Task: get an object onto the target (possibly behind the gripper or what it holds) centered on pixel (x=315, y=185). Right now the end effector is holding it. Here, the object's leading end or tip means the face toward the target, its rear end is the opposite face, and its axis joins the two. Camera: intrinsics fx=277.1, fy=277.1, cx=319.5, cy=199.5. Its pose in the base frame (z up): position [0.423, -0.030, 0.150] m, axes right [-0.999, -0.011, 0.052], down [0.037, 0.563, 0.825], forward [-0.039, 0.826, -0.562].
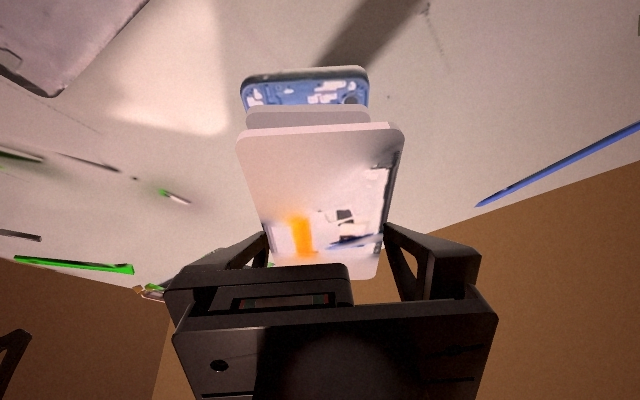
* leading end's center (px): (324,223)
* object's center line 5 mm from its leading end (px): (325,229)
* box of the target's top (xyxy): [247, 111, 369, 230]
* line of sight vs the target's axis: 52.8°
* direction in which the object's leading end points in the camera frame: [-0.05, -0.74, 0.67]
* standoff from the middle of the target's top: 41.7 mm
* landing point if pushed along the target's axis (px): (321,175)
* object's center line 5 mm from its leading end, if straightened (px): (325,229)
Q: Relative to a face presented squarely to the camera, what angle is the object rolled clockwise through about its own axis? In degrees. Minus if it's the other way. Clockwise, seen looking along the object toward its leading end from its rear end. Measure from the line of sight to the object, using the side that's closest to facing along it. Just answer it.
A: 0.6
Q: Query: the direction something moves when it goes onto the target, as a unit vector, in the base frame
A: [0.00, 0.00, -1.00]
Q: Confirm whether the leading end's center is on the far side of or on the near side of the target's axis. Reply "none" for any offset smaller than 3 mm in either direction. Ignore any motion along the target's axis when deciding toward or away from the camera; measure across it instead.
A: near side
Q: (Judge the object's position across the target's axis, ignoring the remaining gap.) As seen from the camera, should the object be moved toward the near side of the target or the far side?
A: far
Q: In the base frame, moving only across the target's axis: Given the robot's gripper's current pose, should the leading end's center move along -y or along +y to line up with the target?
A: +y
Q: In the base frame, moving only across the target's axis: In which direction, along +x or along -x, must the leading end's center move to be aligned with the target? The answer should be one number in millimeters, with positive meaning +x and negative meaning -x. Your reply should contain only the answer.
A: 4.7
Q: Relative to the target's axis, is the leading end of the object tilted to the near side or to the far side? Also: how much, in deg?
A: 7.9° to the far side
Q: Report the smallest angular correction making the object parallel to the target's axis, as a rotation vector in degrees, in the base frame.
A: [-8, 0, 0]
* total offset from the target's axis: 13.6 mm
